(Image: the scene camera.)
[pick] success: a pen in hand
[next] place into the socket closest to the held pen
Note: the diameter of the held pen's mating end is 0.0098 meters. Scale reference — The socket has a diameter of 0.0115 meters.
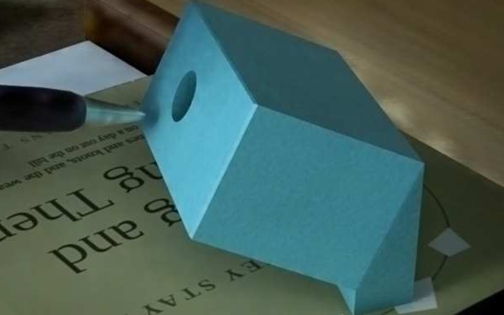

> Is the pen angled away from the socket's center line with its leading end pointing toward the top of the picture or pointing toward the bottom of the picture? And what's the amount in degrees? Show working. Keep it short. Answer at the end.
Leading end at [146, 115]
20 mm back along its center line: [58, 111]
If it were straight, that would be at [62, 87]
The difference has a component of 23.8 px toward the bottom of the picture
At about 4.68 px/mm, that's 23.8 / 4.68 = 5.1 mm
Its rear end leans asin(5.1 / 20) = 15° that way, so its leading end points toward the top of the picture
Answer: Up, 15°

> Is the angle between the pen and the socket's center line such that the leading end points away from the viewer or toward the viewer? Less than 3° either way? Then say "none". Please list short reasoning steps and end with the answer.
If it were straight, the pen would be seen about 71° from end-on
It's seen about 69° from end-on
Its rear end leans 71 - 69 = 2° toward the viewer, so its leading end points away from the viewer
Answer: none

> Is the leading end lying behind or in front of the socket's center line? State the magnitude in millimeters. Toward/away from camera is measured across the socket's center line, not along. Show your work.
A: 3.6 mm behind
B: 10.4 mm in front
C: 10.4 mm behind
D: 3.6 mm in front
Leading end at [146, 115], socket at [184, 96]
Gap along the axis ≈ 3.0 mm
Pushed straight in, it lands at [158, 119]
Its miss has a component of 16.2 px away from the viewer
Scale that way ≈ 1.56 px/mm
Offset = 16.2 / 1.56 = 10.4 mm
Answer: C
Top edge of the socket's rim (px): [192, 70]
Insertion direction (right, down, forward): [0.90, 0.29, 0.33]
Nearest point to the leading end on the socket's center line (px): [171, 91]
